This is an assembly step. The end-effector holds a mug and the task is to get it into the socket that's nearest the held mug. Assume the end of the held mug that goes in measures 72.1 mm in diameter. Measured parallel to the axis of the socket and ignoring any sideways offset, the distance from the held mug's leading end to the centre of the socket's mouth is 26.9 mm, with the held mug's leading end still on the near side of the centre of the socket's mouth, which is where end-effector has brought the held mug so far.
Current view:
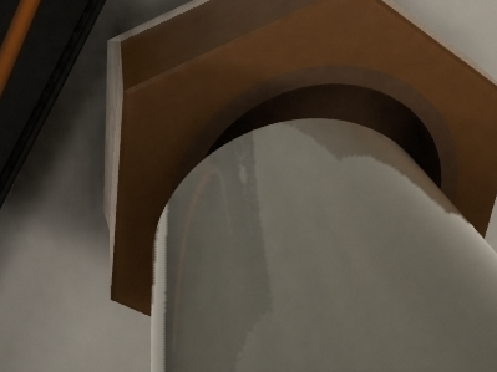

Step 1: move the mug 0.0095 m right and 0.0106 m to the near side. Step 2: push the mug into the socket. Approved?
Not yet. That move goes the wrong way. Move the mug 0.0095 m right and 0.0106 m to the far side. Then slide it straight in.

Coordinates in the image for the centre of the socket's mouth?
(319, 201)

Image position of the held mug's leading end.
(298, 245)

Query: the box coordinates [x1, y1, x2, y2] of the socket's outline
[189, 83, 441, 306]

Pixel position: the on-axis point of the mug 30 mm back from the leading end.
(330, 331)

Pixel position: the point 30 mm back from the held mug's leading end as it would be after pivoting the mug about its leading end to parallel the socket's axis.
(330, 331)

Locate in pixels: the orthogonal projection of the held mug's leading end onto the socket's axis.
(346, 260)

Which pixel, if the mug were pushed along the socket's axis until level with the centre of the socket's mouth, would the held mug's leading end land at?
(275, 186)
